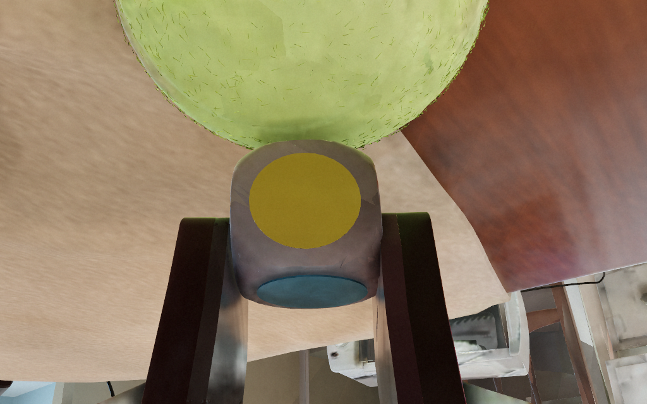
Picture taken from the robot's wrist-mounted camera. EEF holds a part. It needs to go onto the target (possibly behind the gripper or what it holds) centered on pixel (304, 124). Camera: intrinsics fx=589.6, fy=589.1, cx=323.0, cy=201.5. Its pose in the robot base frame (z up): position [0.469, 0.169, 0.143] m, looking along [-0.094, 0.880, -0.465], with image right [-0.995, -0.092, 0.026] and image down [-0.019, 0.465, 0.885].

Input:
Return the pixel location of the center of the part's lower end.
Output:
[306, 170]

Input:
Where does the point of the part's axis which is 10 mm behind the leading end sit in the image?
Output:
[306, 230]

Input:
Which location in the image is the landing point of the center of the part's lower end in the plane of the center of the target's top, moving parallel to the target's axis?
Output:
[305, 138]

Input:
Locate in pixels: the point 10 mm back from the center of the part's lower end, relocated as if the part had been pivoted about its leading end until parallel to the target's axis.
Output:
[306, 229]

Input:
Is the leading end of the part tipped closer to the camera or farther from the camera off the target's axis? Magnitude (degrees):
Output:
1° closer

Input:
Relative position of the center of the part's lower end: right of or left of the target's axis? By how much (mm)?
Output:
0 mm

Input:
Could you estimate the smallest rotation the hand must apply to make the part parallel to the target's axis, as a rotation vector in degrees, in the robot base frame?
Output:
[1, 0, 0]

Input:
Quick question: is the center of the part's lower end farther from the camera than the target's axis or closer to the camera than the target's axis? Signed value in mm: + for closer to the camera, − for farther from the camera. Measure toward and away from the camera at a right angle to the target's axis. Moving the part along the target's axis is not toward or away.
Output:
-4

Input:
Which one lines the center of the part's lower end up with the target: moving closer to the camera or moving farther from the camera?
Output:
Closer
